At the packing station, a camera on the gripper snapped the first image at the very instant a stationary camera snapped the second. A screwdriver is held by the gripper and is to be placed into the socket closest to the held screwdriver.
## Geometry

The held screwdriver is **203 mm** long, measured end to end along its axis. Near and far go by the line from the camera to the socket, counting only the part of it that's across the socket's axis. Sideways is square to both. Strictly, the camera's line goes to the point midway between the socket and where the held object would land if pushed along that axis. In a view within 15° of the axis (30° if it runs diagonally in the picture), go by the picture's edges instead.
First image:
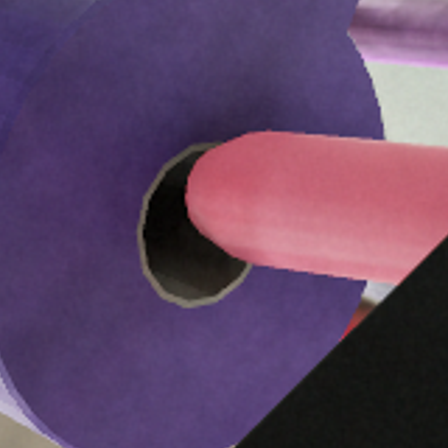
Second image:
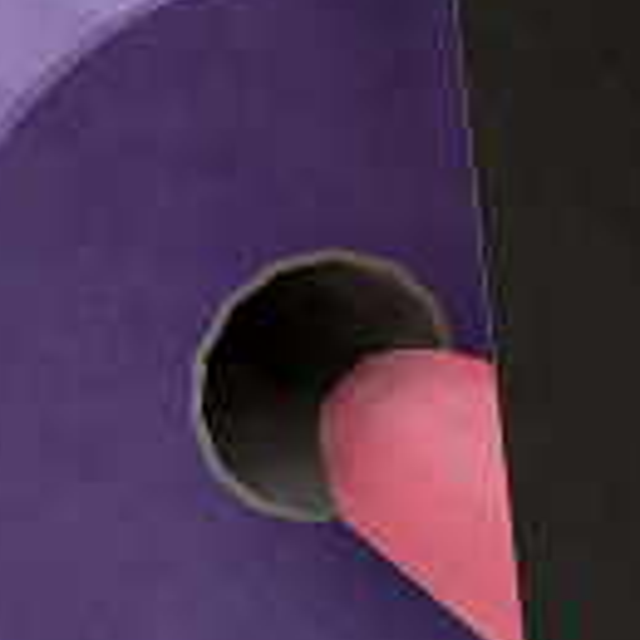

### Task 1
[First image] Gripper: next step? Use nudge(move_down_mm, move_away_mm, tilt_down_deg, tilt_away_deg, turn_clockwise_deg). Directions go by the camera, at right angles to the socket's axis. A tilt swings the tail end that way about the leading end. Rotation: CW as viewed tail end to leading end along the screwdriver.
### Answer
nudge(2.7, 1.1, 8, -3, 0)
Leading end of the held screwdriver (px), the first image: (217, 192)
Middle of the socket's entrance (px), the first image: (204, 225)
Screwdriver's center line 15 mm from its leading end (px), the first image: (368, 212)
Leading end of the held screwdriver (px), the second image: (387, 419)
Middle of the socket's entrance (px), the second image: (325, 385)
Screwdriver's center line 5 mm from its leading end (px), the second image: (433, 458)
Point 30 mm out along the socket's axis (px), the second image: (600, 547)
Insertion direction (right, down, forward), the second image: [-0.49, -0.23, 0.84]
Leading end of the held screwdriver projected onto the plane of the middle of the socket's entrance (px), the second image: (375, 412)
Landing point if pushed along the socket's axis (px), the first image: (206, 188)
